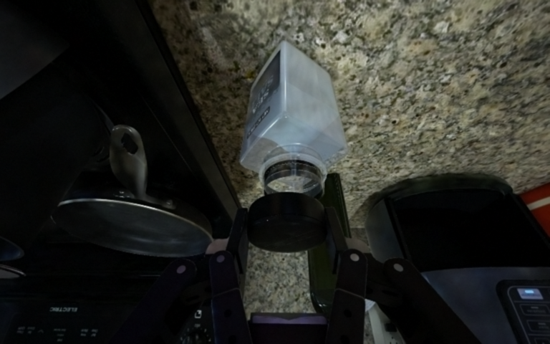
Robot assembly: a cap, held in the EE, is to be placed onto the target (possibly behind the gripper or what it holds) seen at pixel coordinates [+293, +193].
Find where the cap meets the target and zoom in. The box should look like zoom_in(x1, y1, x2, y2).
zoom_in(210, 120, 350, 260)
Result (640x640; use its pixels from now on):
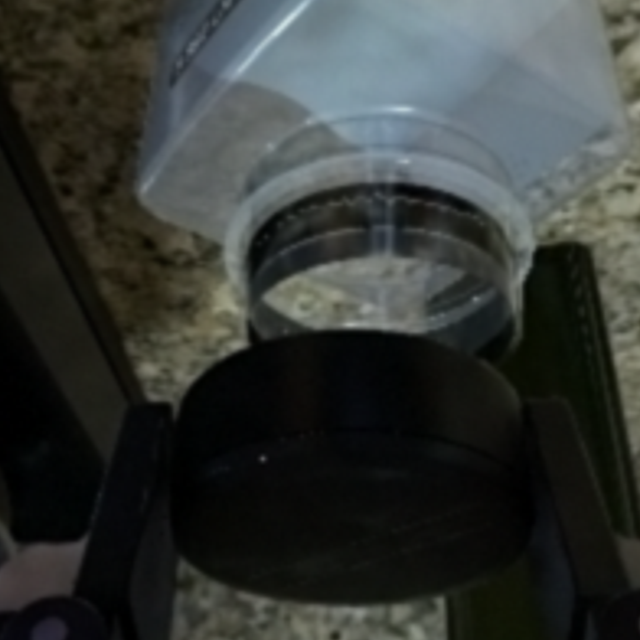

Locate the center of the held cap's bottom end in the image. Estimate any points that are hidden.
(348, 426)

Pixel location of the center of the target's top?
(379, 335)

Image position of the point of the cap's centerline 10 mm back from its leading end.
(349, 483)

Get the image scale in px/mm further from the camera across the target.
3.1

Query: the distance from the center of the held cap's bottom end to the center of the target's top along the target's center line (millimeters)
17.5 mm

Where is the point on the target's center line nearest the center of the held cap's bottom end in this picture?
(382, 428)

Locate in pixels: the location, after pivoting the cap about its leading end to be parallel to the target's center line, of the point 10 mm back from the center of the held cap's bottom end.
(348, 485)

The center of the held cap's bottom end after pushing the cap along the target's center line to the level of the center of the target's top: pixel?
(347, 332)

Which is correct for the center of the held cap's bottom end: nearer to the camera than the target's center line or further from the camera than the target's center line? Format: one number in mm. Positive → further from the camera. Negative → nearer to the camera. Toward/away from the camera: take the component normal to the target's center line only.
-1.1

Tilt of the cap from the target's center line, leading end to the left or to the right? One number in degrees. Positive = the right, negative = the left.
-0.7

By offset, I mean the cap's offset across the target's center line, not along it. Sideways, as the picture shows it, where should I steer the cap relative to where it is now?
Further right

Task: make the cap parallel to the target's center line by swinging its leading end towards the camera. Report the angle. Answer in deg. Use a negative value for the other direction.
3.7

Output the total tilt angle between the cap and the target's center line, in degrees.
3.7°
